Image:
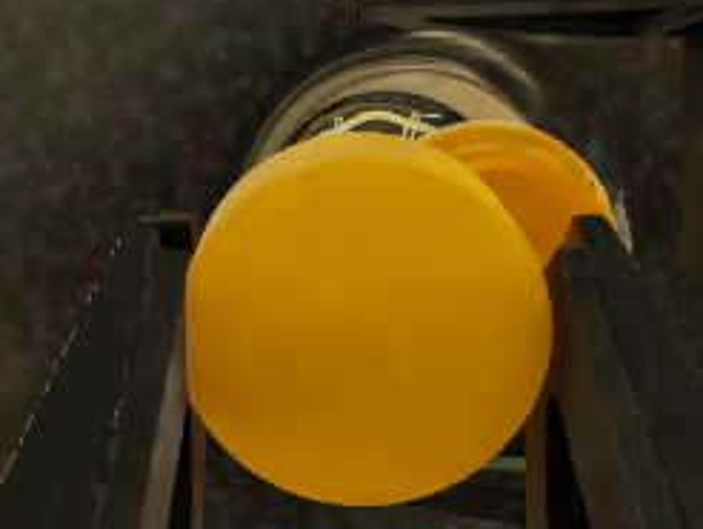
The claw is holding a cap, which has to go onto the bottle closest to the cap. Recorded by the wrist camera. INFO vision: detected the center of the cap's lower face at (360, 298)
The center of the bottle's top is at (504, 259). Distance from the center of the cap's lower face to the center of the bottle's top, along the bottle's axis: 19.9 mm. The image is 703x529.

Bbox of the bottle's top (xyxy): [387, 143, 618, 375]
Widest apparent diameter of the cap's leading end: 336 px
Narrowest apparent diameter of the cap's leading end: 317 px
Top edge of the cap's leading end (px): (362, 131)
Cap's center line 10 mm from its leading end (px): (364, 333)
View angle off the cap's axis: 16.1°
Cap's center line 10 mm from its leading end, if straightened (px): (364, 310)
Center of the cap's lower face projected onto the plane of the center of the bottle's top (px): (354, 280)
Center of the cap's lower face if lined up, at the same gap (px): (542, 272)
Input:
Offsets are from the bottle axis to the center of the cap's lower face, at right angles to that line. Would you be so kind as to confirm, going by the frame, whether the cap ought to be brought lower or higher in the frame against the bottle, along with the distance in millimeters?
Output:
Higher, 2.0 mm
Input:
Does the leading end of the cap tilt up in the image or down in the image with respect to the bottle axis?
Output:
Up
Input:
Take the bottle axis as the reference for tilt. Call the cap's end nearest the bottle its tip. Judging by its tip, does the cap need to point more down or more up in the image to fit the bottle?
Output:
down
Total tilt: 10.6°
